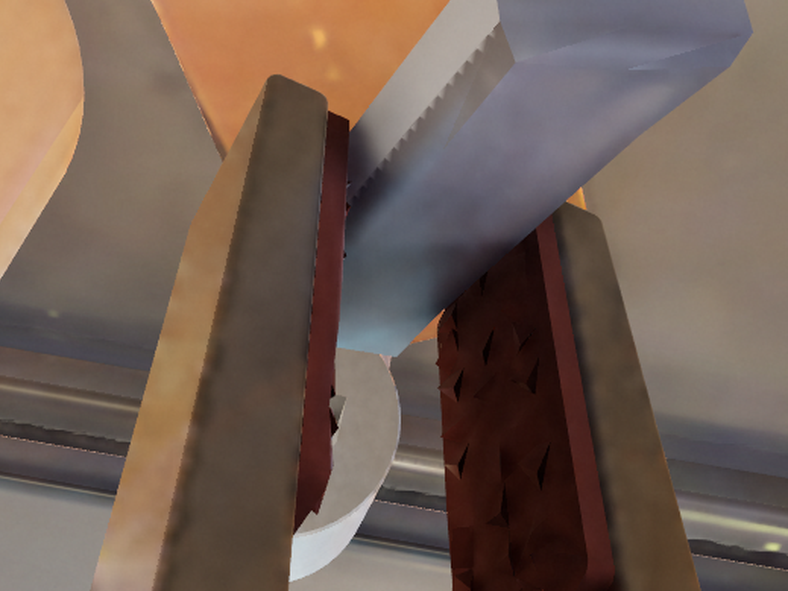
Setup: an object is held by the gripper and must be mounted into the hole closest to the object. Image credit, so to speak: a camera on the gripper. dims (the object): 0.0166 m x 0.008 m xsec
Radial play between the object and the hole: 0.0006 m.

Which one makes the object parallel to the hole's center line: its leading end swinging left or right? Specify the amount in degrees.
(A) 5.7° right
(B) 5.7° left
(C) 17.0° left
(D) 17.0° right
D
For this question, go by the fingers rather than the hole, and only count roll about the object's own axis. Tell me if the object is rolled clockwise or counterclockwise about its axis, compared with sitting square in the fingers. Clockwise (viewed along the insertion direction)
counterclockwise
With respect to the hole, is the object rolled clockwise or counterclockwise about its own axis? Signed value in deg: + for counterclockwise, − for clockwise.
15.1
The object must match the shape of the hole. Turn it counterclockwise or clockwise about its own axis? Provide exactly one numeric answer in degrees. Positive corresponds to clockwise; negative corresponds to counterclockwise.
15.1
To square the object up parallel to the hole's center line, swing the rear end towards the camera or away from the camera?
towards
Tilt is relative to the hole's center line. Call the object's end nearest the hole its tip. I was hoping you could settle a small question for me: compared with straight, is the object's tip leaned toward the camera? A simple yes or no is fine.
Yes
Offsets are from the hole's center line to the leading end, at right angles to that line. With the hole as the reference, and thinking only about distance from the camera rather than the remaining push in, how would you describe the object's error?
Closer to the camera than the target
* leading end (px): (323, 317)
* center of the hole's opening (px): (278, 412)
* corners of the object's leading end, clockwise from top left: (243, 270), (395, 292), (402, 364), (245, 345)
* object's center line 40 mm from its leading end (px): (543, 86)
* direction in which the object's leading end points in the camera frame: [-0.43, 0.46, 0.77]
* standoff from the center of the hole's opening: 54.9 mm
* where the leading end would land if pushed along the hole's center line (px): (288, 464)
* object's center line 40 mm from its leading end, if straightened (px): (376, 100)
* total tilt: 18.9°
